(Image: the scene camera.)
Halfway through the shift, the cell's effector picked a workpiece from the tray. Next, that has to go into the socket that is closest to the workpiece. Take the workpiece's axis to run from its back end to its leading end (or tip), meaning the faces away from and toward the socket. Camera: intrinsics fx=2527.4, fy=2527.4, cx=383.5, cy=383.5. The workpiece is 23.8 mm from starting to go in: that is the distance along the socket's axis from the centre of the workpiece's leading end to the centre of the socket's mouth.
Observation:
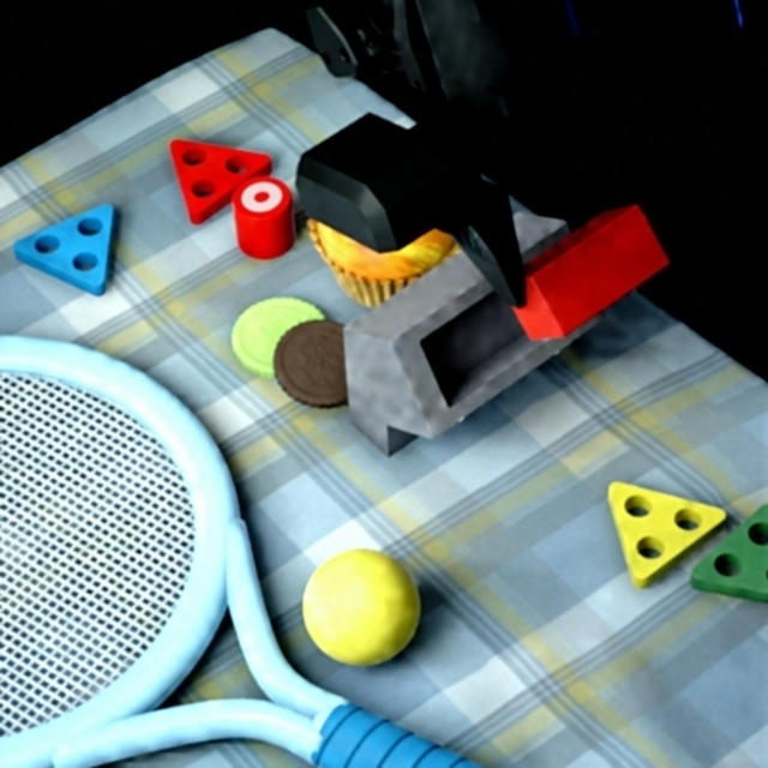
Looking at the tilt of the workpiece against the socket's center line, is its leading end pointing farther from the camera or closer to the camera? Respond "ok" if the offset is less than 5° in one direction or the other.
Farther
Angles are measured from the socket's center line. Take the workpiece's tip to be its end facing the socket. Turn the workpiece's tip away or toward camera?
toward
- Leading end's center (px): (568, 275)
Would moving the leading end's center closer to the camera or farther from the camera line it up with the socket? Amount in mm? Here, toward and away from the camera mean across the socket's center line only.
Closer, 14.2 mm
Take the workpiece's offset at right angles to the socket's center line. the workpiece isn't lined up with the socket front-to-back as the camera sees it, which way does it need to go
forward, toward the camera
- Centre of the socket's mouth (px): (491, 335)
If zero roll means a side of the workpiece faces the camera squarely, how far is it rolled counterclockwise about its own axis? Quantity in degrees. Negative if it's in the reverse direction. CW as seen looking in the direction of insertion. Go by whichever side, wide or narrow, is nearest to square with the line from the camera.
23
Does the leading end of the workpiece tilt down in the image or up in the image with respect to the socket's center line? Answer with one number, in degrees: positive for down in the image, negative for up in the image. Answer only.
9
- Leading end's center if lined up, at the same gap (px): (524, 343)
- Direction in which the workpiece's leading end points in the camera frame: [-0.40, 0.03, 0.92]
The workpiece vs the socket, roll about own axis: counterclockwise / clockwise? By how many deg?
0°
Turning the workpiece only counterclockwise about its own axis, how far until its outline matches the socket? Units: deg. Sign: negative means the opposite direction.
0
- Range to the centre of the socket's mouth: 106.4 cm
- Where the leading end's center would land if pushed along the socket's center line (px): (534, 268)
